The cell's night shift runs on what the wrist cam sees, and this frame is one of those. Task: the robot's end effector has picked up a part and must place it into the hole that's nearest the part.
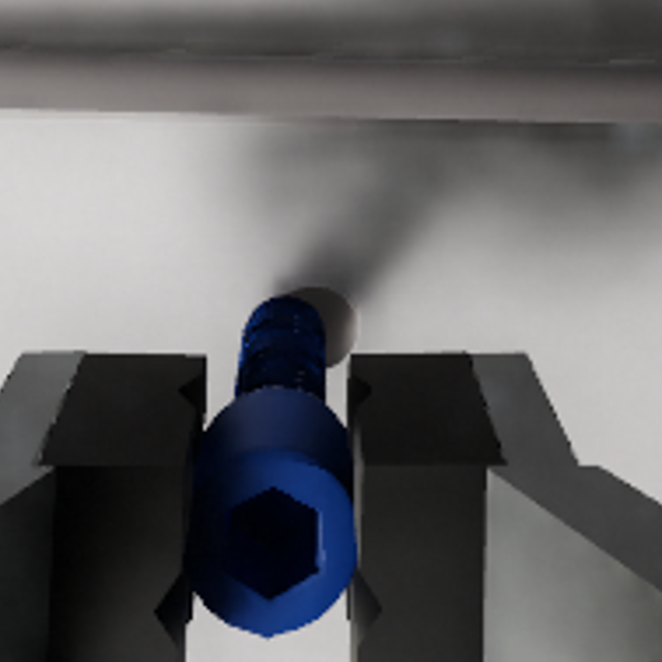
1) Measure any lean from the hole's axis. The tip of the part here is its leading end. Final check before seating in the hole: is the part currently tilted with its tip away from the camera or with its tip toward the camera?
It is tilted with its tip 11° away from the camera.

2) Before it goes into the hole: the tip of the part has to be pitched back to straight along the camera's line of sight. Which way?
Toward the lens

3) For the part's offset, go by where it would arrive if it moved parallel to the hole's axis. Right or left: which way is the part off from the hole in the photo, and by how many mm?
Left, 2.9 mm

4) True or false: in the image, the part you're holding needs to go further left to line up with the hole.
False

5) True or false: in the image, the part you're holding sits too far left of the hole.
True
